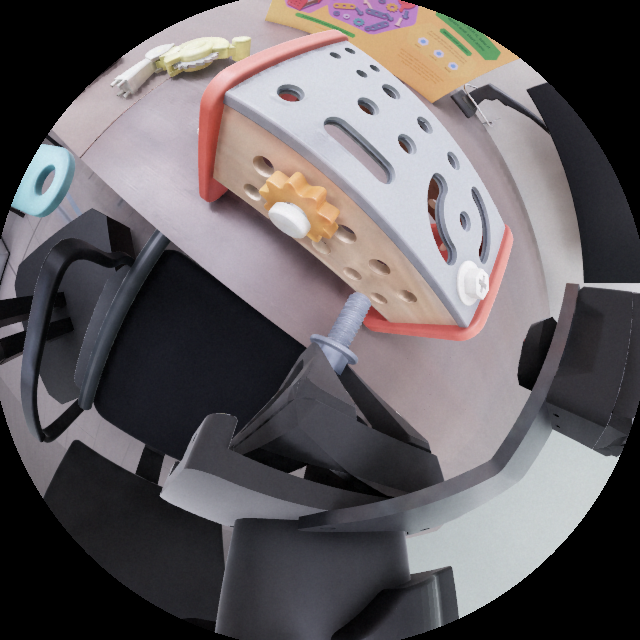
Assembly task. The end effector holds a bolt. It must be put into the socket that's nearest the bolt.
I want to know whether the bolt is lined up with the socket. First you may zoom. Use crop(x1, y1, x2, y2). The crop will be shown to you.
crop(270, 240, 410, 380)
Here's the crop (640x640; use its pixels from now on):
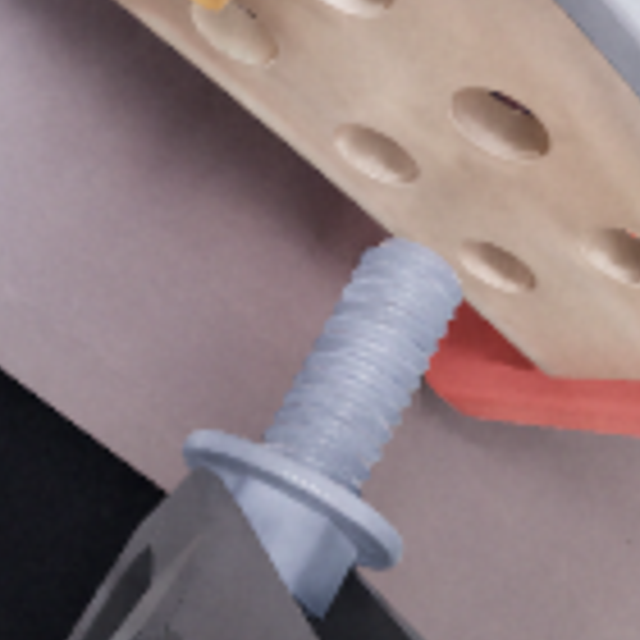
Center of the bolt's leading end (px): (421, 267)
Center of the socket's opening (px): (499, 125)
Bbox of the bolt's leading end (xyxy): [377, 236, 466, 297]
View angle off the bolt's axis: 63°
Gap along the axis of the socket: 28 mm
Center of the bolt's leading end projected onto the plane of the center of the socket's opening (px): (496, 127)
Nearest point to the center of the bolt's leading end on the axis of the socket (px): (423, 266)

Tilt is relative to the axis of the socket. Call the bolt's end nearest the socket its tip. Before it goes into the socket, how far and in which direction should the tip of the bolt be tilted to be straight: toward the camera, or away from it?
4° toward the camera

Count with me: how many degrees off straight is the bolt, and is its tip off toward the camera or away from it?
4 degrees, away from the camera.

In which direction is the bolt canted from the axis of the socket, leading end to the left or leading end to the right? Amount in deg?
Left, 1°

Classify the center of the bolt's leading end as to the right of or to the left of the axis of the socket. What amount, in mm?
0 mm
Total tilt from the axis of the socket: 4°
